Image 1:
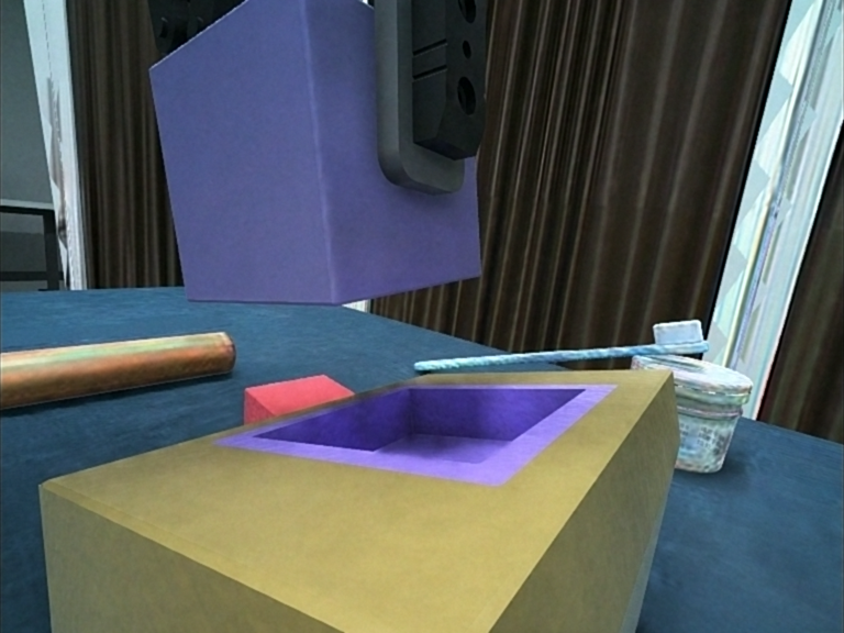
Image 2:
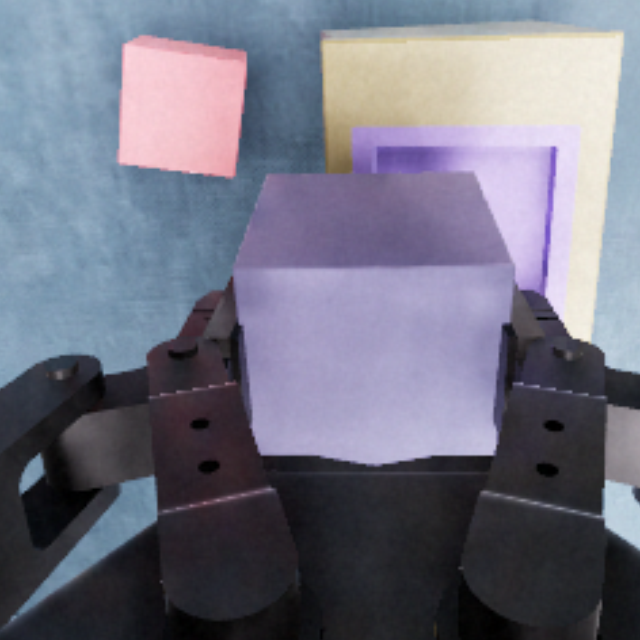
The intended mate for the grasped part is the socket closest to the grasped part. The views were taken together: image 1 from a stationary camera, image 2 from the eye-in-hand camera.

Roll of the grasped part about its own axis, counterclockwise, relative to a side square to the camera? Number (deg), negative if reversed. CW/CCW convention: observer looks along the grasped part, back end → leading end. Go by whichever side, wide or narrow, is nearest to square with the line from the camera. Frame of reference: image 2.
-1

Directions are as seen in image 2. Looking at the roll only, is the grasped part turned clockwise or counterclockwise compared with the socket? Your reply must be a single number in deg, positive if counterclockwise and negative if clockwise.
-1

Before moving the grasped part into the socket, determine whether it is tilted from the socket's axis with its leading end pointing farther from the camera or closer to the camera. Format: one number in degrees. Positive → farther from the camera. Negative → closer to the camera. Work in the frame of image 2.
-6

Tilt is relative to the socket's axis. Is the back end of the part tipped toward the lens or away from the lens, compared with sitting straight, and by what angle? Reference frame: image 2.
Away from the lens, 6°

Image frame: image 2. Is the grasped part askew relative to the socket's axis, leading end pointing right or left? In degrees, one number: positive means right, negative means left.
-8

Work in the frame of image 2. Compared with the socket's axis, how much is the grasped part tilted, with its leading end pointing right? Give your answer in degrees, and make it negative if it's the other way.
-8

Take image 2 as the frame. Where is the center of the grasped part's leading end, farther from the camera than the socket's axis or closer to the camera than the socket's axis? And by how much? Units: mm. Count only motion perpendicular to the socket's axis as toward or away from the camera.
Farther, 3.5 mm

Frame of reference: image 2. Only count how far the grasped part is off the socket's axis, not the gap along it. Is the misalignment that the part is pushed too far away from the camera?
Yes

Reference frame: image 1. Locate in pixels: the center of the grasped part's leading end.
(341, 288)

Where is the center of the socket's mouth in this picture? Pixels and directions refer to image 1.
(429, 411)

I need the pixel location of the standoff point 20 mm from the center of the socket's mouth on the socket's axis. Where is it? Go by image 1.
(419, 316)

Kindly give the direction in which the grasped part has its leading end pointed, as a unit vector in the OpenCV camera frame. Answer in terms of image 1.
[0.07, 0.98, 0.16]

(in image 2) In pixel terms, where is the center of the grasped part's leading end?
(370, 265)

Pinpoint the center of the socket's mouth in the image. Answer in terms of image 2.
(459, 234)

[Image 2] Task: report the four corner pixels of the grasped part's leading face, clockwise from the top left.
(266, 173), (475, 170), (463, 346), (279, 347)

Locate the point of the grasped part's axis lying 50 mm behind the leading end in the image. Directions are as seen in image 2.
(373, 382)

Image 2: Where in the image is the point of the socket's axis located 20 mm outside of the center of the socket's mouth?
(459, 256)

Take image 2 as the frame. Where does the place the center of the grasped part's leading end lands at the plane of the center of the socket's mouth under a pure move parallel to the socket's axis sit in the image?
(382, 232)

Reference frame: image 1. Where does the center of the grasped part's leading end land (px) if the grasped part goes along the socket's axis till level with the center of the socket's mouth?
(354, 408)

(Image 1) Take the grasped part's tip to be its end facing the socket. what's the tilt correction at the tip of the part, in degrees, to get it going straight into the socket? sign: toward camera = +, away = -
+10°

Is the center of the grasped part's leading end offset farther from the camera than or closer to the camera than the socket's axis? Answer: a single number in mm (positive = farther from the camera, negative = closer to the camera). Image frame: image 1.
15.0

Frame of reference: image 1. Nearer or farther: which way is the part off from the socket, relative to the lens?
Farther
